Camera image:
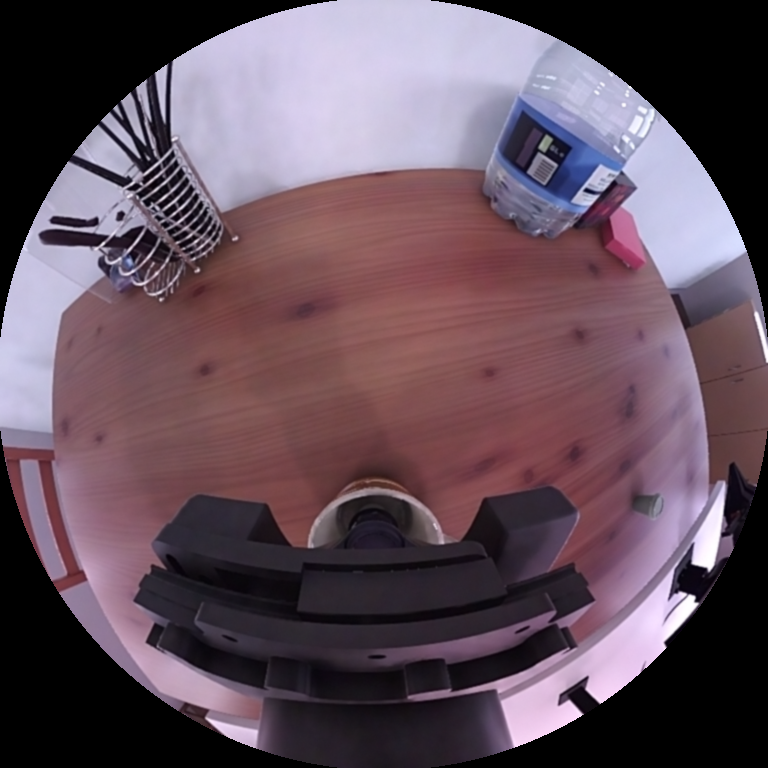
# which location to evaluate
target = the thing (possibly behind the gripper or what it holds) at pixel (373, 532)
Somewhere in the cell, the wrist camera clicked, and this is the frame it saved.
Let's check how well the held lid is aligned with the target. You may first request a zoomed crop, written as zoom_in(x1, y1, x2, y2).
zoom_in(310, 470, 440, 600)
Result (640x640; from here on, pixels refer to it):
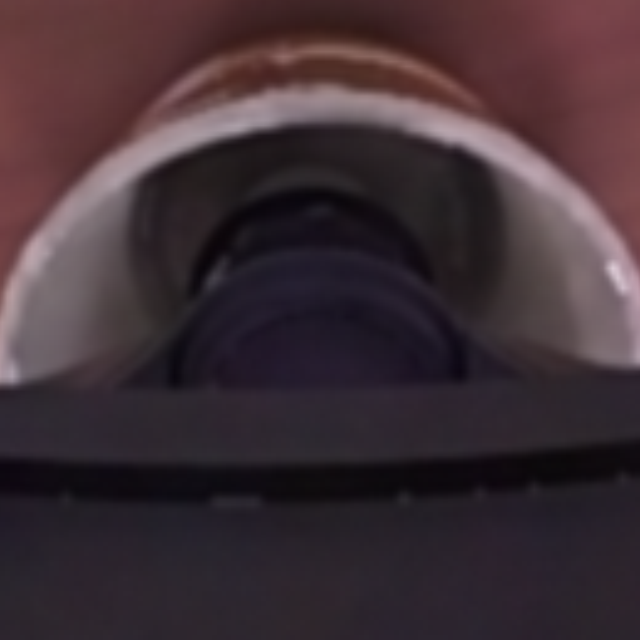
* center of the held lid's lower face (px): (318, 379)
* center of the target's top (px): (311, 309)
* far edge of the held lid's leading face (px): (324, 496)
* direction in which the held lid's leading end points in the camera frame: [-0.06, 0.09, 0.99]
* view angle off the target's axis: 22°
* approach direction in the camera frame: [-0.05, 0.18, 0.98]
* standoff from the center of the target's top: 30.3 mm
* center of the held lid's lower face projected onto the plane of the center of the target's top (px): (313, 293)

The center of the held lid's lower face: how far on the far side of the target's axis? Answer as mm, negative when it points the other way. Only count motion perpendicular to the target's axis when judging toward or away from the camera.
-2.6

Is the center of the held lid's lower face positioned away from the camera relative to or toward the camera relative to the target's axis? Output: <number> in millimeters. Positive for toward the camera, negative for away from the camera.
+2.6
